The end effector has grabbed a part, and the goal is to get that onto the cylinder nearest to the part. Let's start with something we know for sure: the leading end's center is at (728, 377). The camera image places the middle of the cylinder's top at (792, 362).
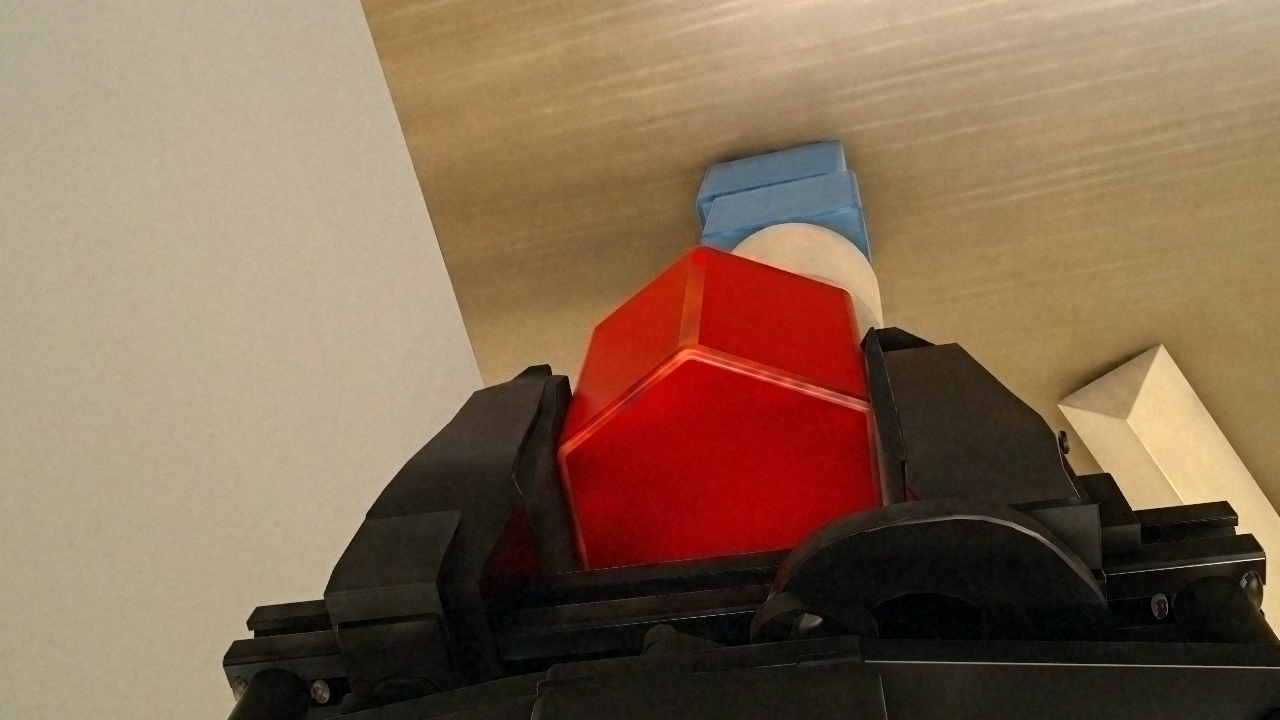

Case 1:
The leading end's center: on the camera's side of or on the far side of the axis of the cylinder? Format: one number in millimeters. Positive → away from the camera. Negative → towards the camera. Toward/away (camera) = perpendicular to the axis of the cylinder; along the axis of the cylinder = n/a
-1.1
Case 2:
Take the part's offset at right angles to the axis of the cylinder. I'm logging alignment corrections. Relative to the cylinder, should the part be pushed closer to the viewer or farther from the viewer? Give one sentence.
It should be pushed farther from the viewer.
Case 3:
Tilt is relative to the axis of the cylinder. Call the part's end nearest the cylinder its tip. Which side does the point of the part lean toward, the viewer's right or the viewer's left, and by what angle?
The viewer's left, 3°
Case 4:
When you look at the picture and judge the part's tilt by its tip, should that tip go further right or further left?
The tip should go further right.
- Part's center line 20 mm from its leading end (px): (725, 436)
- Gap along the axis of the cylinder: 11.6 mm
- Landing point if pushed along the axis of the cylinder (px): (734, 348)
